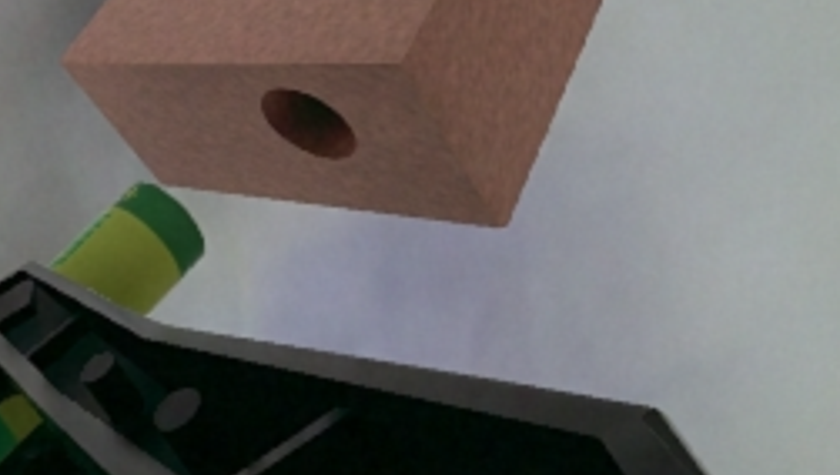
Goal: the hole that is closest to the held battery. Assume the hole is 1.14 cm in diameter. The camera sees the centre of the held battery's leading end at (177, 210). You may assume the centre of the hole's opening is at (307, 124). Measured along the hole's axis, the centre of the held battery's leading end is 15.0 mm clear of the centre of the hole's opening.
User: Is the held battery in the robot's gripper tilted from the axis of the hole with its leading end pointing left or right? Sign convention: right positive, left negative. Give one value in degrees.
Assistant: 11
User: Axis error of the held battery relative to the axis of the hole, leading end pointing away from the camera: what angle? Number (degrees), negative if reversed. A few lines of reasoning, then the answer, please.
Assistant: Leading end at (177, 210)
10 mm back along its center line: (110, 277)
If it were straight, that would be at (126, 290)
The difference has a component of 0.5 px towards the camera
At about 2.99 px/mm, that's 0.5 / 2.99 = 0.2 mm
Its rear end leans asin(0.2 / 10) = 1° that way, so its leading end points away from the camera
=> 1
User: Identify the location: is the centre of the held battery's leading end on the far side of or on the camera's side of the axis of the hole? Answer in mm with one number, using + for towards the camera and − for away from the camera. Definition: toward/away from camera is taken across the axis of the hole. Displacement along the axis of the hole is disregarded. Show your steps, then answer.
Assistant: Leading end at (177, 210), hole at (307, 124)
Gap along the axis ≈ 15.0 mm
Pushed straight in, it lands at (244, 104)
Its miss has a component of 15.5 px away from the camera
Scale that way ≈ 4.43 px/mm
Offset = 15.5 / 4.43 = 3.5 mm
=> -3.5
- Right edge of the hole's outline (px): (354, 153)
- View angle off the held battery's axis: 68 degrees
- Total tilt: 12 degrees
